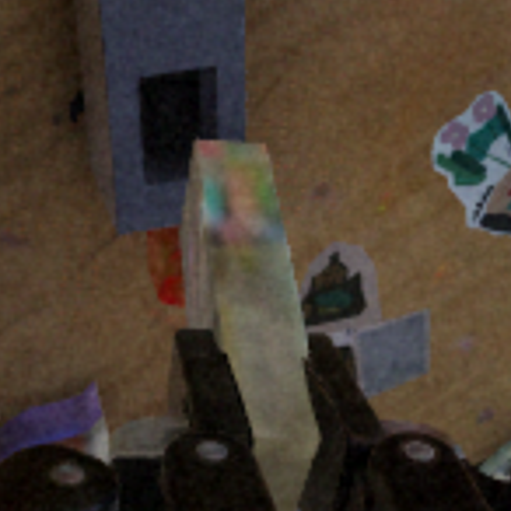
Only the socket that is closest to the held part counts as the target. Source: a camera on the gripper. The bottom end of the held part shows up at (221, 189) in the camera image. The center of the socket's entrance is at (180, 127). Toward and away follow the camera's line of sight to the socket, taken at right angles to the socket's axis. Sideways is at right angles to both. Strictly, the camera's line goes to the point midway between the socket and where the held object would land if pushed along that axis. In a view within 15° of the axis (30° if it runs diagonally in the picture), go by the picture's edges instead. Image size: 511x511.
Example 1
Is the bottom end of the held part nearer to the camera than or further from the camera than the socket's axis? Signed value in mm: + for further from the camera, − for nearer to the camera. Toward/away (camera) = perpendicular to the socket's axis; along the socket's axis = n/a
-0.6
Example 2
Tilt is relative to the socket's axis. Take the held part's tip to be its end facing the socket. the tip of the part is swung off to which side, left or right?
right
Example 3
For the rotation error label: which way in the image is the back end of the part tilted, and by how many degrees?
Left, 13°
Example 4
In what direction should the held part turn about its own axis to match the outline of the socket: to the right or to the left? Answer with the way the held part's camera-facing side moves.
Left
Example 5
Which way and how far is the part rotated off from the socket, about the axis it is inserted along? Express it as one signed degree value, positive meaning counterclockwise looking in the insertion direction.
-8°
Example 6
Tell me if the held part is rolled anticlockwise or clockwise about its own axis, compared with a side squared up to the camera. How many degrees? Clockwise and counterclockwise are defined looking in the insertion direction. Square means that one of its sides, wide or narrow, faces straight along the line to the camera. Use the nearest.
Clockwise, 15°
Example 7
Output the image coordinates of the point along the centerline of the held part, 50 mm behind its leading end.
(248, 367)
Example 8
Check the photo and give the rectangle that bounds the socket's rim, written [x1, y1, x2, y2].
[137, 65, 219, 186]
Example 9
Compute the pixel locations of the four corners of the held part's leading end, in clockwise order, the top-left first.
(193, 137), (266, 142), (247, 236), (178, 233)
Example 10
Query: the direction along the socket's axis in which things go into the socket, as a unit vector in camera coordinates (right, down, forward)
[-0.16, -0.53, 0.83]
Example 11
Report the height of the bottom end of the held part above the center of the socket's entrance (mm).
30.8 mm
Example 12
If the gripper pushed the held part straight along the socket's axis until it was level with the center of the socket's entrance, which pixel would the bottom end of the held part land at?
(182, 123)
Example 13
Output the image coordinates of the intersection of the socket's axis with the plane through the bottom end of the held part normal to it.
(219, 193)
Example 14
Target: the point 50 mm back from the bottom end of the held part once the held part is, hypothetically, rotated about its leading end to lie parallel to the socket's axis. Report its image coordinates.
(307, 337)
